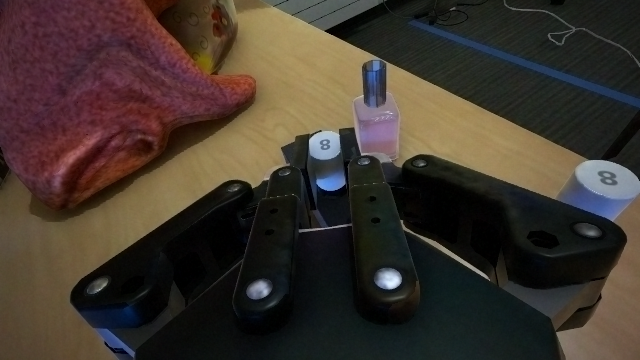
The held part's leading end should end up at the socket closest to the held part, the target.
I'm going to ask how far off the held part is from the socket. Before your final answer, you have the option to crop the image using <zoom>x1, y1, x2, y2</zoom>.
<zoom>290, 110, 400, 220</zoom>
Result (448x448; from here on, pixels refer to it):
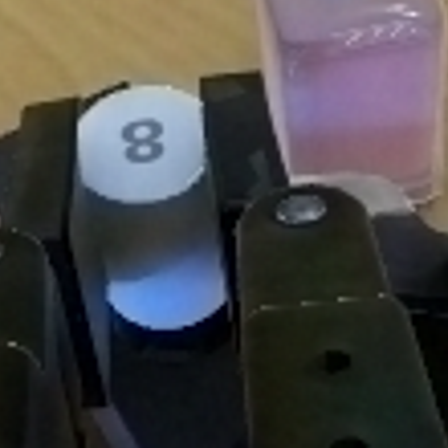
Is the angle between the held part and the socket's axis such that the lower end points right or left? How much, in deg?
0°
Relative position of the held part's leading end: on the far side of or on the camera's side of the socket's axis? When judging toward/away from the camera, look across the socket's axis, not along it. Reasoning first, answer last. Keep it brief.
Lower end at (169, 270), socket at (179, 306)
Gap along the axis ≈ 11.8 mm
Pushed straight in, it lands at (180, 326)
Its miss has a component of 19.1 px towards the camera
Scale that way ≈ 5.57 px/mm
Offset = 19.1 / 5.57 = 3.4 mm
So: camera's side
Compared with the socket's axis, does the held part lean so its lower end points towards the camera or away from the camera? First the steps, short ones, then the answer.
If it were straight, the held part would be seen about 42° from end-on
It's seen about 33° from end-on
Its back end leans 42 - 33 = 9° towards the camera, so its lower end points away from the camera
So: away
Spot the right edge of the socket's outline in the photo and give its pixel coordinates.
(246, 293)
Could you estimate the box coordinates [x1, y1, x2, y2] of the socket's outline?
[112, 255, 247, 361]
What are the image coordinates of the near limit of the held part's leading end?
(180, 328)
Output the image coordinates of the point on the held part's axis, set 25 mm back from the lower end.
(145, 154)
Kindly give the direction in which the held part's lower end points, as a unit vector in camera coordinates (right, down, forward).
[0.14, 0.52, 0.84]
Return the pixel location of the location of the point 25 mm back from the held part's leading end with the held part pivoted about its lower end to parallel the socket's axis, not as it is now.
(140, 130)
